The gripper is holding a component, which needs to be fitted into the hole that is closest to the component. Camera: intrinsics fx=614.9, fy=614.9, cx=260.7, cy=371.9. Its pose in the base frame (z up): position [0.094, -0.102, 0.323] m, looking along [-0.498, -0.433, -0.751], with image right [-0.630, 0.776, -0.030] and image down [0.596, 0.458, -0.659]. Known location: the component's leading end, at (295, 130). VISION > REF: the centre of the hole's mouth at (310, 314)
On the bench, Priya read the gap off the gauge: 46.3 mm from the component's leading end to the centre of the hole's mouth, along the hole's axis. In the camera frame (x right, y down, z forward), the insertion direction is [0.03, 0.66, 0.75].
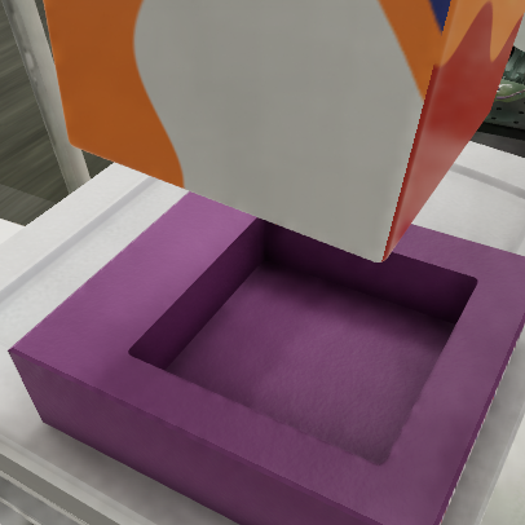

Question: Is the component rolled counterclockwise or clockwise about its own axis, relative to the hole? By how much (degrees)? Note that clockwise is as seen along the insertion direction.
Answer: 1° counterclockwise
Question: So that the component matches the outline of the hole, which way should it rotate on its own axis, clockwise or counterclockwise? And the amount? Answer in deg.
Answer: 1° clockwise
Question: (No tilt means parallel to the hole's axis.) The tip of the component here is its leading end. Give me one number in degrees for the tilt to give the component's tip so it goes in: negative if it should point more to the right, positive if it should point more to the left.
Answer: -5°
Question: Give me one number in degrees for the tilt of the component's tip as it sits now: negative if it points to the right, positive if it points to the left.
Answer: +5°
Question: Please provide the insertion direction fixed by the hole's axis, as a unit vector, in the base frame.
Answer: [0.00, 0.00, -1.00]
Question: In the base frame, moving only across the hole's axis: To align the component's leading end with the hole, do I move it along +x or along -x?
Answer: -x
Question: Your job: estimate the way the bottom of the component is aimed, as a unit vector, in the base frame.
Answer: [0.06, -0.07, -1.00]
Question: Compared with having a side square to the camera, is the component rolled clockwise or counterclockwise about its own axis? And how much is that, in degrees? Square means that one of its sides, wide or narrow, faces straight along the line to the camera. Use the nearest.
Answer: 24° clockwise
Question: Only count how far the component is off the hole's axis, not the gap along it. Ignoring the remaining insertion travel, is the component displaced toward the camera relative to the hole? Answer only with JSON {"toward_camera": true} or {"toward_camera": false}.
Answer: {"toward_camera": true}
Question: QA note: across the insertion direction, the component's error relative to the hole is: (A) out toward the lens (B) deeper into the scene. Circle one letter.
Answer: A
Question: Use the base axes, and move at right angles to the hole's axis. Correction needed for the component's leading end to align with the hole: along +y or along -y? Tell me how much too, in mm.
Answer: 2.9 mm +y
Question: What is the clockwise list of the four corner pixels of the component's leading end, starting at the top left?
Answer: (65, 147), (239, 42), (489, 115), (382, 269)
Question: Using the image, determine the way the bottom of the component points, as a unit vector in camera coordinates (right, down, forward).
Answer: [-0.06, 0.66, 0.75]
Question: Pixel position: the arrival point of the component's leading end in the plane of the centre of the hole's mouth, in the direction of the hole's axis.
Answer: (292, 316)
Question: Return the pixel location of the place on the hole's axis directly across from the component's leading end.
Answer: (318, 127)
